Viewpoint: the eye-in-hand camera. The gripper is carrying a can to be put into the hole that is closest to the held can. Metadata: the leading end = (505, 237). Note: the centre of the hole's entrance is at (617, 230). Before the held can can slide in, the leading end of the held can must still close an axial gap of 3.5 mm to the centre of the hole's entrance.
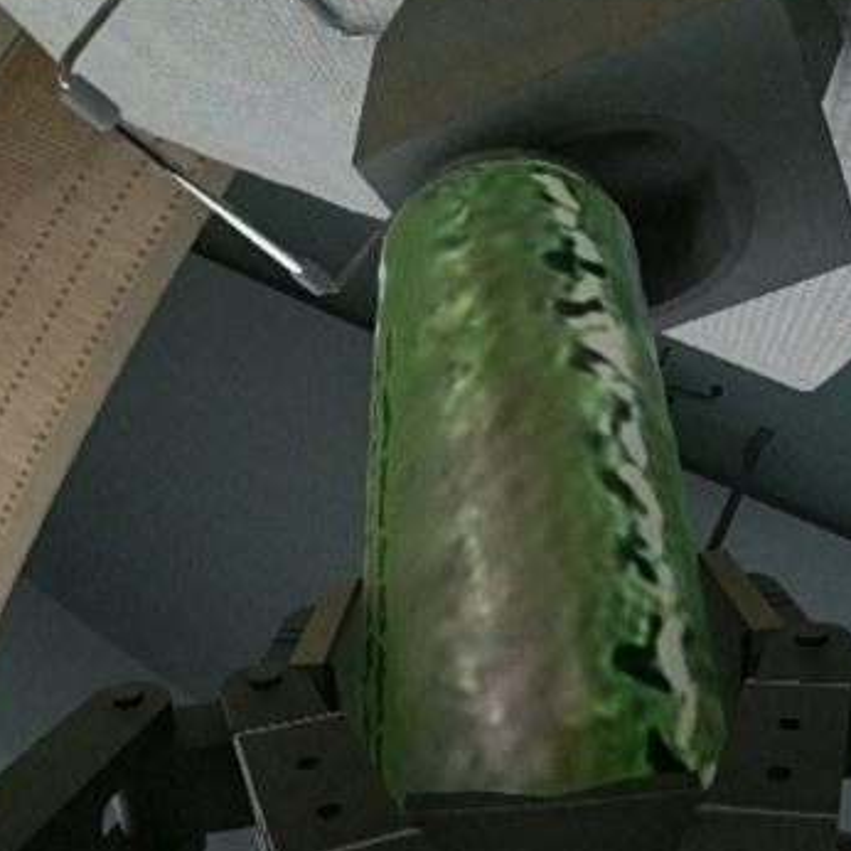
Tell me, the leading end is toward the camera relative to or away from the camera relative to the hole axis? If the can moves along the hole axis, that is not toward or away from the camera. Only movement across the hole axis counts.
Toward
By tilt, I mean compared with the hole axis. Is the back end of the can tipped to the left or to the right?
right
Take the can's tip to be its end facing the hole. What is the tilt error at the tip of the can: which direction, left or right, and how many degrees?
Left, 2°
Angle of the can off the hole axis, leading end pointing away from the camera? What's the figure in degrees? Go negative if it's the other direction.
-1
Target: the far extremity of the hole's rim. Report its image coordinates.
(620, 314)
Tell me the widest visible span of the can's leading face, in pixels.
223 px
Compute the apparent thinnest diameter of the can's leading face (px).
163 px
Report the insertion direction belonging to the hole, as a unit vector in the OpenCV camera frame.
[-0.03, -0.76, 0.65]
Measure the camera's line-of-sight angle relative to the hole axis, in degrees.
42 degrees
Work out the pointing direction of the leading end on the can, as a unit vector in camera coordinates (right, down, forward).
[-0.06, -0.77, 0.64]
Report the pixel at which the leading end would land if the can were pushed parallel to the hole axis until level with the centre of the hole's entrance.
(505, 227)
